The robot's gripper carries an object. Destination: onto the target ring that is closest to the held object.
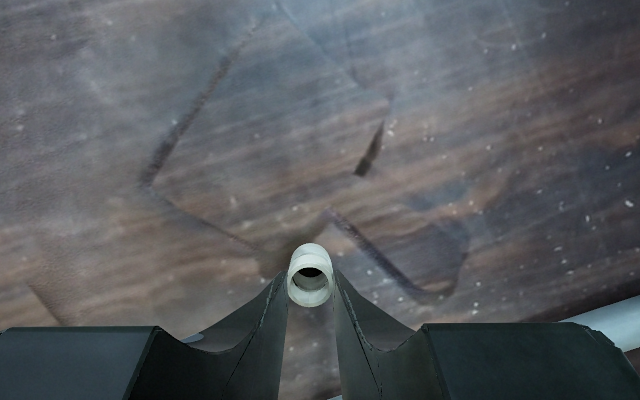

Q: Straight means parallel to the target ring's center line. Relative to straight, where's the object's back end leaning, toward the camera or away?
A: It's leaning away from the camera.
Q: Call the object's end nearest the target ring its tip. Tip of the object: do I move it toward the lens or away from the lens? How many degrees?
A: Away from the lens, 4.2°
